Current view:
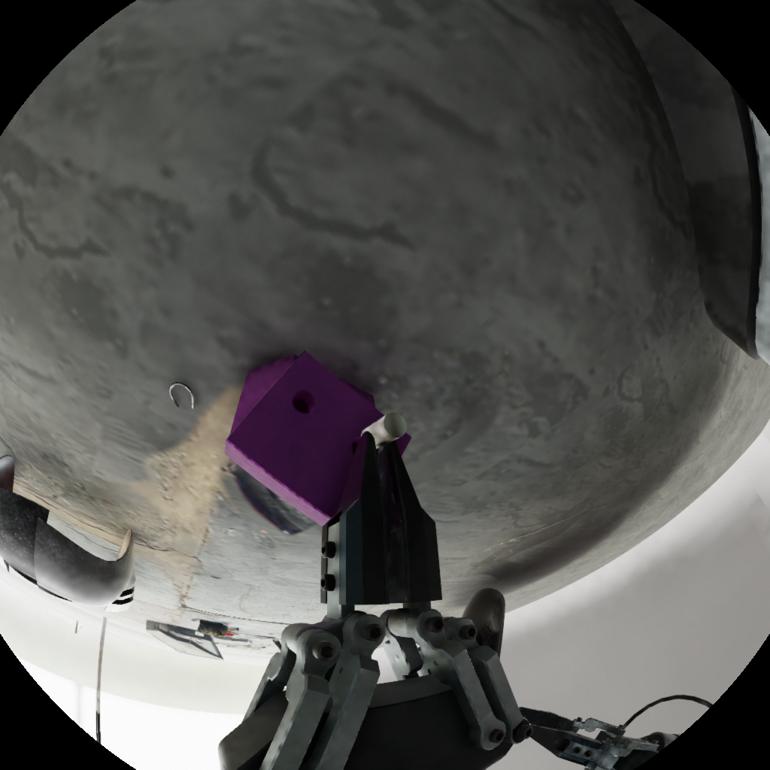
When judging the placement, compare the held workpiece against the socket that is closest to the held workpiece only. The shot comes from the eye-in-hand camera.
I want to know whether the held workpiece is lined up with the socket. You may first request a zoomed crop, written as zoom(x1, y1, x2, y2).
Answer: zoom(320, 400, 420, 500)
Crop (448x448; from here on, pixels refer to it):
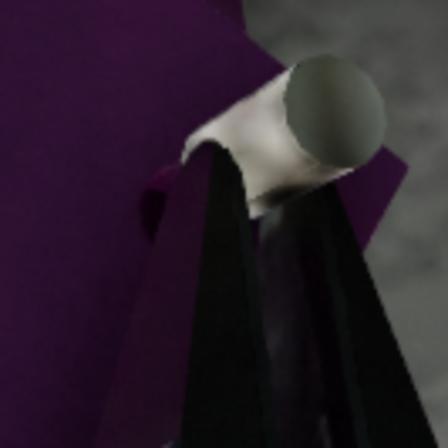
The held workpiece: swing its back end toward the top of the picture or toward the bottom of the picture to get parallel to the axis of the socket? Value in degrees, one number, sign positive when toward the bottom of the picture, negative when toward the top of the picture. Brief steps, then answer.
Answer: Leading end at (229, 171)
10 mm back along its center line: (286, 139)
If it were straight, that would be at (284, 141)
The difference has a component of 1.2 px toward the top of the picture
At about 12.58 px/mm, that's 1.2 / 12.58 = 0.1 mm
Its back end leans asin(0.1 / 10) = 1° that way, so its leading end points toward the bottom of the picture
So: 1
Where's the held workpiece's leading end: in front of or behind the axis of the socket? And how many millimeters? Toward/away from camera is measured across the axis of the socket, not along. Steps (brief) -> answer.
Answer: Leading end at (229, 171), socket at (188, 214)
Gap along the axis ≈ 16.5 mm
Pushed straight in, it lands at (153, 211)
Its miss has a component of 29.9 px toward the viewer
Scale that way ≈ 9.28 px/mm
Offset = 29.9 / 9.28 = 3.2 mm
So: 3.2 mm in front
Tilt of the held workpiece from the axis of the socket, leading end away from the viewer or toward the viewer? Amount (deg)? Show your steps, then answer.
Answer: Leading end at (229, 171)
10 mm back along its center line: (286, 139)
If it were straight, that would be at (284, 141)
The difference has a component of 2.4 px away from the viewer
At about 10.63 px/mm, that's 2.4 / 10.63 = 0.2 mm
Its back end leans asin(0.2 / 10) = 1° that way, so its leading end points toward the viewer
So: 1° toward
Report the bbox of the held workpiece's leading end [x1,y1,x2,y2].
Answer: [181, 120, 276, 222]
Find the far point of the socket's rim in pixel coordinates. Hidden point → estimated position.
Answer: (230, 192)
